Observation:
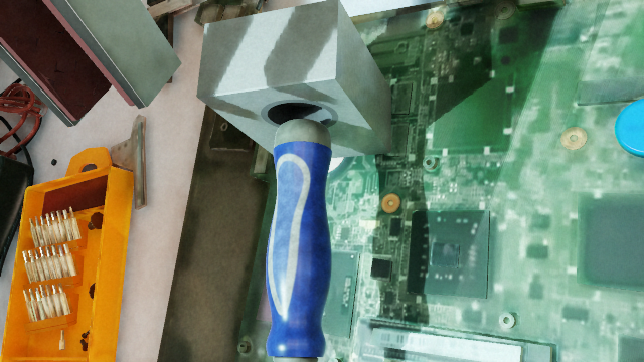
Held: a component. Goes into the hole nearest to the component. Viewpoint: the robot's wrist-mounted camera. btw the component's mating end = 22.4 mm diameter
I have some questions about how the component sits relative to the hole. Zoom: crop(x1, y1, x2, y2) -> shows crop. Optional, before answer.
crop(100, 42, 420, 362)
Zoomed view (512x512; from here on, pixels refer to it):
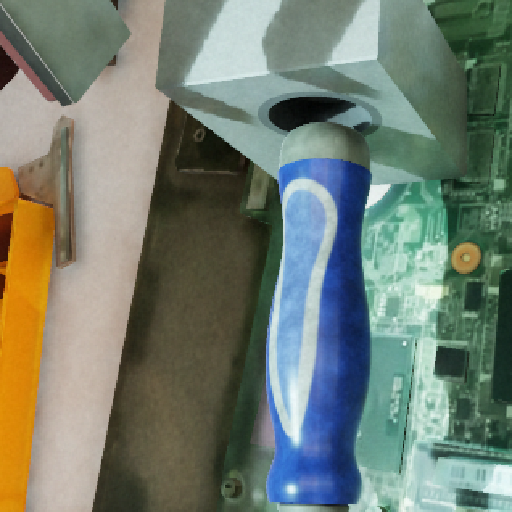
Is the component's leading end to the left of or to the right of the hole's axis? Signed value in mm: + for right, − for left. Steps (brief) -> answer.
Leading end at [326, 129], hole at [320, 118]
Gap along the axis ≈ 0.9 mm
Pushed straight in, it lands at [326, 126]
Its miss has a component of 7.0 px right
Scale that way ≈ 4.06 px/mm
Offset = 7.0 / 4.06 = 1.7 mm
Final answer: 1.7
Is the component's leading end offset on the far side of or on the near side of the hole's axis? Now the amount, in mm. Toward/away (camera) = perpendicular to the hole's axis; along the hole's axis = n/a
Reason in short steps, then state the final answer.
Leading end at [326, 129], hole at [320, 118]
Gap along the axis ≈ 0.9 mm
Pushed straight in, it lands at [326, 126]
Its miss has a component of 7.7 px to the far side
Scale that way ≈ 1.62 px/mm
Offset = 7.7 / 1.62 = 4.8 mm
Final answer: 4.8 mm to the far side
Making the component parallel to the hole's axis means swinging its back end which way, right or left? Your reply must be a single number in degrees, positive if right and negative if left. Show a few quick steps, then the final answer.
Leading end at [326, 129]
50 mm back along its center line: [319, 328]
If it were straight, that would be at [315, 328]
The difference has a component of 4.2 px right
At about 4.3 px/mm, that's 4.2 / 4.3 = 1.0 mm
Its back end leans asin(1.0 / 50) = 1° that way, so its leading end points left
Final answer: -1
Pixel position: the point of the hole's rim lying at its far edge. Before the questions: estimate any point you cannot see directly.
[319, 138]
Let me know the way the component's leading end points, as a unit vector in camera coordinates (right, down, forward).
[0.02, -0.95, 0.30]
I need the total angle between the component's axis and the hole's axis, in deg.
1
